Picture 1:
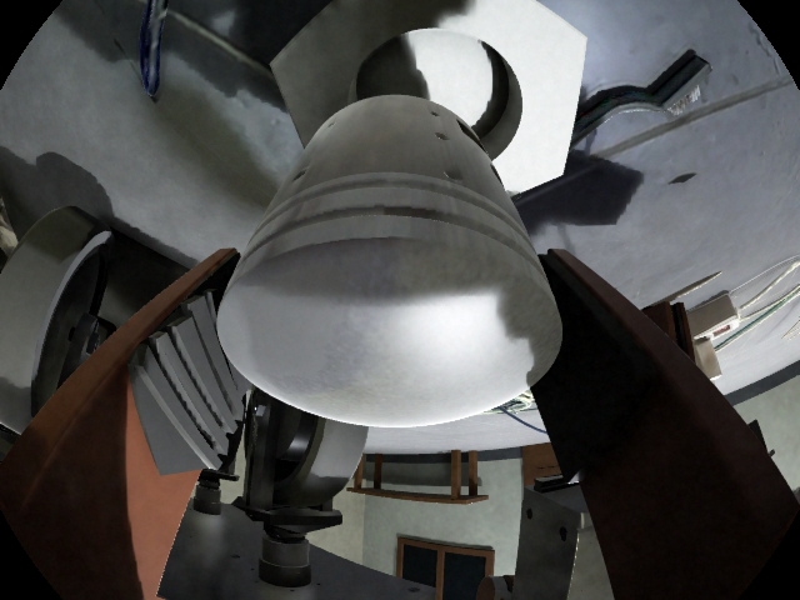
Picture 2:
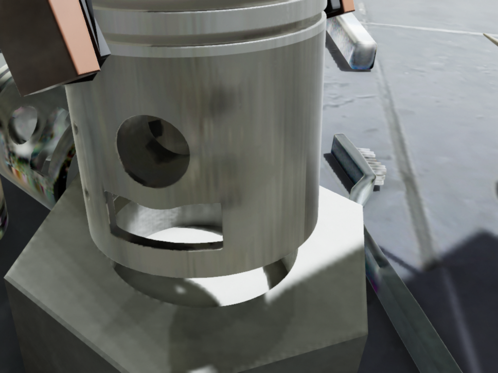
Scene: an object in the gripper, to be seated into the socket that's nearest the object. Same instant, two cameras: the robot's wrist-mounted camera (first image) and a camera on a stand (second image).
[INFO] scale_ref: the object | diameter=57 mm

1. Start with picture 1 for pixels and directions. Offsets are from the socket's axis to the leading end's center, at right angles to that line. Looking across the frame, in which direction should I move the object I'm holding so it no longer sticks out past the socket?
To the right.
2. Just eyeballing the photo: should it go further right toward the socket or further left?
It should go further right.
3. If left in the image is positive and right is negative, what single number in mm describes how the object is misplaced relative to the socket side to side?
+13.0 mm
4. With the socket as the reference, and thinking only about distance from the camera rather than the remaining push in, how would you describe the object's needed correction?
Closer to the camera
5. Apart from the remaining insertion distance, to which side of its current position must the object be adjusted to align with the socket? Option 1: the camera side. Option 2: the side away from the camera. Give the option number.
1
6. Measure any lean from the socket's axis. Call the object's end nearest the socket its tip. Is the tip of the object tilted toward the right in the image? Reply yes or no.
no
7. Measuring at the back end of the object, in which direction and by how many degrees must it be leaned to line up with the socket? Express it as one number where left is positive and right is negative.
+2°
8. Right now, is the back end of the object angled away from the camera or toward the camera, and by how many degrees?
Toward the camera, 9 degrees
